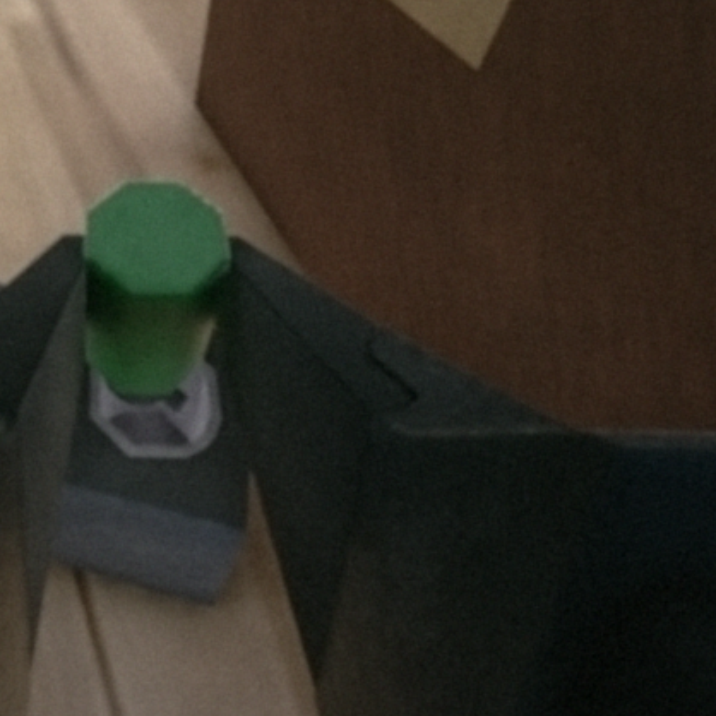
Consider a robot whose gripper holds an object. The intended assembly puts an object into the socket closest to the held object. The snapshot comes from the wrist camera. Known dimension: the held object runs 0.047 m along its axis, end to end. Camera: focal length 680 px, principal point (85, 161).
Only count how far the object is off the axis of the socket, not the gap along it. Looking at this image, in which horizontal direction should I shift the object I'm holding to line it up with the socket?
To the right.
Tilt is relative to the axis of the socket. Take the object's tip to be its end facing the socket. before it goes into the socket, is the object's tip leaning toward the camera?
no
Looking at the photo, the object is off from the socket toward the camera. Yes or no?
No
